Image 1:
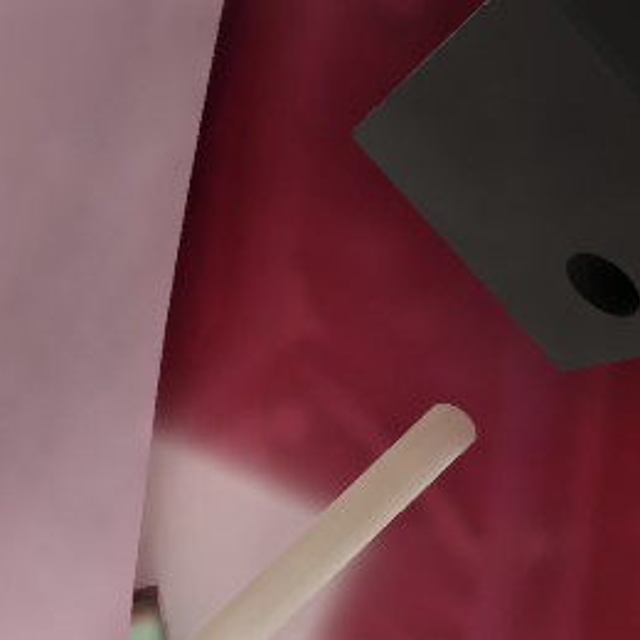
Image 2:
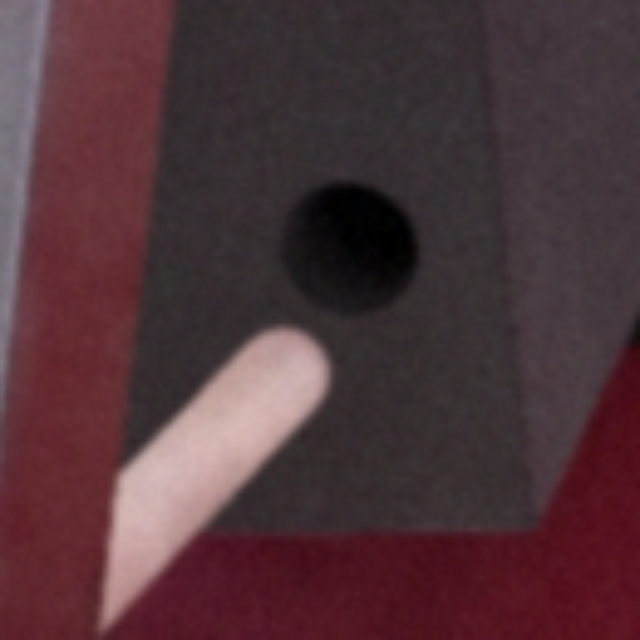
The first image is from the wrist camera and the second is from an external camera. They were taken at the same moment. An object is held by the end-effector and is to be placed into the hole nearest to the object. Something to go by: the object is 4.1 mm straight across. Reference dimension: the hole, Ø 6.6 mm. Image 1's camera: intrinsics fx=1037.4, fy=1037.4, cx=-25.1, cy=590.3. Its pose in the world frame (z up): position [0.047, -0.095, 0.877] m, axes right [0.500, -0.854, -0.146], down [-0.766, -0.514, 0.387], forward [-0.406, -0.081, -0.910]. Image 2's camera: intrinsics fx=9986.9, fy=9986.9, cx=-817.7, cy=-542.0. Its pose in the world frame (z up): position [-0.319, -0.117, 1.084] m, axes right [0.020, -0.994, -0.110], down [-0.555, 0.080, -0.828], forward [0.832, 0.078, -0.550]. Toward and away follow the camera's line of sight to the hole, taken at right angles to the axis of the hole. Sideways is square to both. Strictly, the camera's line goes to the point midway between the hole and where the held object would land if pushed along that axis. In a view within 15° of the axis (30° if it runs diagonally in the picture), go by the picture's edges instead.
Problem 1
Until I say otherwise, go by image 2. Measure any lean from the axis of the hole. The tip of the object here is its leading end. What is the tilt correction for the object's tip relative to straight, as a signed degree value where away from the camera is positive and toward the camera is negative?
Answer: -5.6°

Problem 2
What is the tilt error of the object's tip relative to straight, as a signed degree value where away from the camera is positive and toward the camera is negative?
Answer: +5.6°

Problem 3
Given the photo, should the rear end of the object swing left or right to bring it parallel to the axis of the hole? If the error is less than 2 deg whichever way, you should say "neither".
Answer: right

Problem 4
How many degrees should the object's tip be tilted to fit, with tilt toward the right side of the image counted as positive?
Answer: -5.0°
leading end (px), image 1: [457, 420]
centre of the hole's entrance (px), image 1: [602, 285]
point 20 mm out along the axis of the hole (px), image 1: [412, 461]
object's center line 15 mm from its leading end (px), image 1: [325, 546]
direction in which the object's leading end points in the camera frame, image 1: [0.73, -0.68, 0.05]
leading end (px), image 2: [287, 370]
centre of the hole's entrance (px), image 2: [349, 249]
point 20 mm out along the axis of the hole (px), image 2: [262, 403]
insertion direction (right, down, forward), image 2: [0.30, -0.28, 0.91]
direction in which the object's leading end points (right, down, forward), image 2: [0.34, -0.16, 0.93]
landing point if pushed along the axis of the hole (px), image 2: [351, 254]
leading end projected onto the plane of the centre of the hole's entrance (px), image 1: [601, 286]
